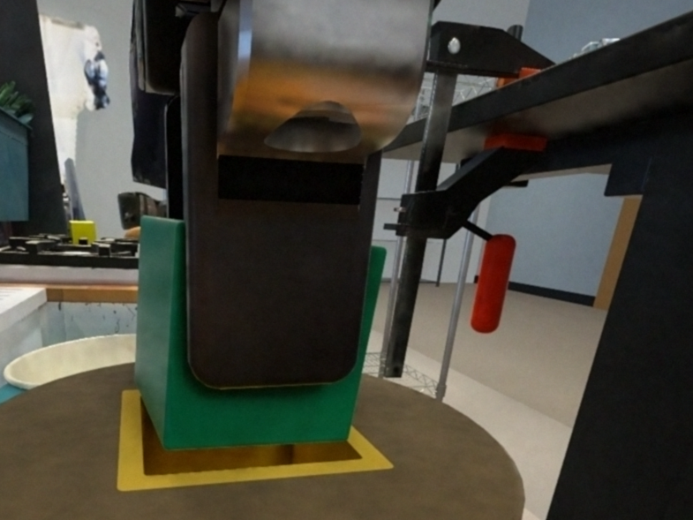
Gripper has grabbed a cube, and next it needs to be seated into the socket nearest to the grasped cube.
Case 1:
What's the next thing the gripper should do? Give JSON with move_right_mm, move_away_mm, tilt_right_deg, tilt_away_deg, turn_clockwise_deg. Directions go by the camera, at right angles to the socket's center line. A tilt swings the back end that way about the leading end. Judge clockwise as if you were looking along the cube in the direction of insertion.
{"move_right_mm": 0.9, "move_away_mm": -1.6, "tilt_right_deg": -5, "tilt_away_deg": -1, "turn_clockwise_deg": 7}
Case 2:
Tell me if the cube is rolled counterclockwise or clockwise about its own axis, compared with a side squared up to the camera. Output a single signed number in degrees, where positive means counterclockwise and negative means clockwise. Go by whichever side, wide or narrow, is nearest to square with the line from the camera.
+21
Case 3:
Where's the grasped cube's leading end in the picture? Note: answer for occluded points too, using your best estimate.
[232, 409]
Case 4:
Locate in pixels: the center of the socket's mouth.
[237, 422]
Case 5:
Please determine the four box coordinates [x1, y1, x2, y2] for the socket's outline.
[139, 388, 364, 476]
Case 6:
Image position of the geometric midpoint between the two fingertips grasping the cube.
[254, 348]
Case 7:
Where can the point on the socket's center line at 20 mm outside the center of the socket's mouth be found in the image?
[240, 304]
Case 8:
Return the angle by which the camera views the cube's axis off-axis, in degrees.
69°
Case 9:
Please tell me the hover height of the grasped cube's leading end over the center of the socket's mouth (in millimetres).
1.7 mm
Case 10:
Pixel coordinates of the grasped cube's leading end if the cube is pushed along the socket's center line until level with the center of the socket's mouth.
[232, 419]
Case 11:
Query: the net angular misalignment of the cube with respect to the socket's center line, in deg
5°
